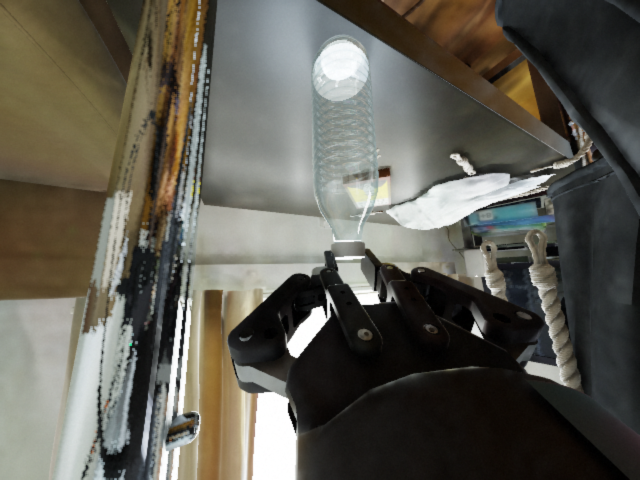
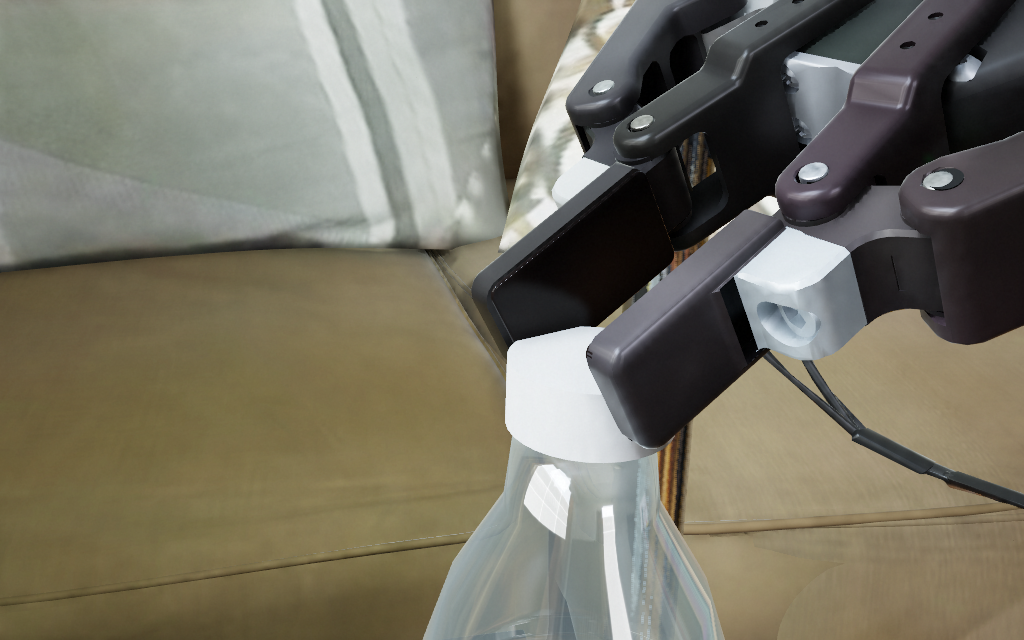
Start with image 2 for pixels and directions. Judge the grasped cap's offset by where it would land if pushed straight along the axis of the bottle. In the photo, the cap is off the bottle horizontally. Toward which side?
The right side
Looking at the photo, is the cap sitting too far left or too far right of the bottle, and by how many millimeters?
Too far right, 0.9 mm
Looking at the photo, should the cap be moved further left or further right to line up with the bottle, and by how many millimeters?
Further left, 0.9 mm
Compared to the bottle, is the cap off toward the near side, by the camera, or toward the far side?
Toward the far side, 1.5 mm.
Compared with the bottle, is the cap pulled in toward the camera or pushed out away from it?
Pushed out
